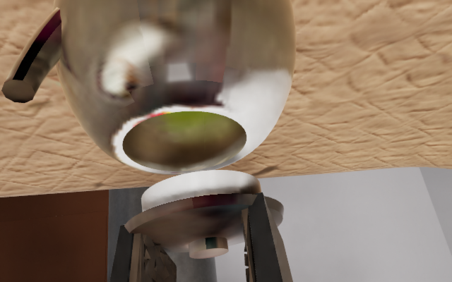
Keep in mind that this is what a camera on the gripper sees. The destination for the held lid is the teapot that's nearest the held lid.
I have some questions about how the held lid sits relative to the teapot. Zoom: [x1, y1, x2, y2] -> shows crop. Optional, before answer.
[90, 42, 330, 282]
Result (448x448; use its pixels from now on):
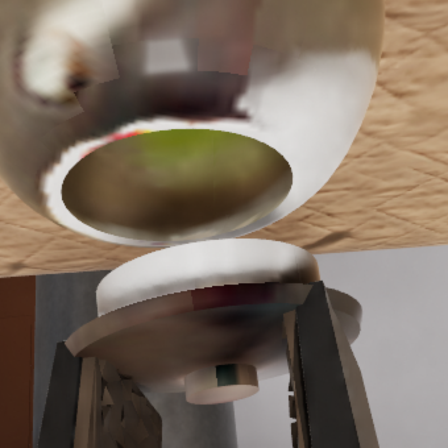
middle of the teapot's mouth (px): (179, 191)
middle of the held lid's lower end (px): (208, 284)
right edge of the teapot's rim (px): (293, 182)
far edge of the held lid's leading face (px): (210, 319)
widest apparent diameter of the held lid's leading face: 223 px
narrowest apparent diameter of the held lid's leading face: 78 px
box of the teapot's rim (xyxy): [62, 128, 292, 240]
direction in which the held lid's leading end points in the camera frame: [-0.15, -0.88, 0.45]
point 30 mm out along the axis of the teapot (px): (192, 362)
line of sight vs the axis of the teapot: 61 degrees
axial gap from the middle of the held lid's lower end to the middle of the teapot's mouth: 18.4 mm
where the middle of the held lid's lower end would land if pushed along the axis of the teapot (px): (199, 183)
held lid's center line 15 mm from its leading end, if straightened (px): (217, 378)
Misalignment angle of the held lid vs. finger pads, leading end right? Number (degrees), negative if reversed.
0
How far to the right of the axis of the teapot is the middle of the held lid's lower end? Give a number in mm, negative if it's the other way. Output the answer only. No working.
3.6
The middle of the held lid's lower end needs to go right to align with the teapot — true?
no
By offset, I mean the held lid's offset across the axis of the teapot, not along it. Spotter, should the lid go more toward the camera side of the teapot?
No
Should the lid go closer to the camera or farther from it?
Farther
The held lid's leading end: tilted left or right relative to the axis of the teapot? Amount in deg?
left, 2 degrees
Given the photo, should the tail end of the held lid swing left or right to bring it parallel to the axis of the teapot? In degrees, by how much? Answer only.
left, 2 degrees
